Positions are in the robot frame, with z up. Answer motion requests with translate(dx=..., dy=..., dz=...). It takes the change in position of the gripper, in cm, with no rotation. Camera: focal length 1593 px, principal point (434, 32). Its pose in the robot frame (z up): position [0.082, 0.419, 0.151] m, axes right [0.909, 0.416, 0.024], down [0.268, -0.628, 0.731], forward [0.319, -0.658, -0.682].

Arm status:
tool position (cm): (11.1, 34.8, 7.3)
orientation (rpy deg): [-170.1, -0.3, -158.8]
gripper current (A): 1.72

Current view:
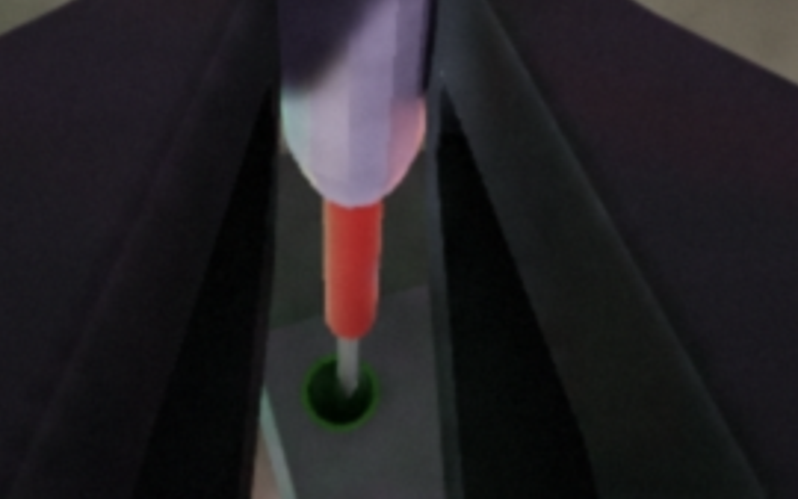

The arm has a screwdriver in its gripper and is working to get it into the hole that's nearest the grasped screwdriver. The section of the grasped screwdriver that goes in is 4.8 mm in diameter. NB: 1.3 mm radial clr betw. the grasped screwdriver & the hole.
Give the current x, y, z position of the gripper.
(11.1, 34.8, 7.3)
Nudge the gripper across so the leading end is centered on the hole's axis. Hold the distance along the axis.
translate(dx=-0.1, dy=0.0, dz=-0.2)
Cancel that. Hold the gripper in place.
translate(dx=0.0, dy=0.0, dz=0.0)
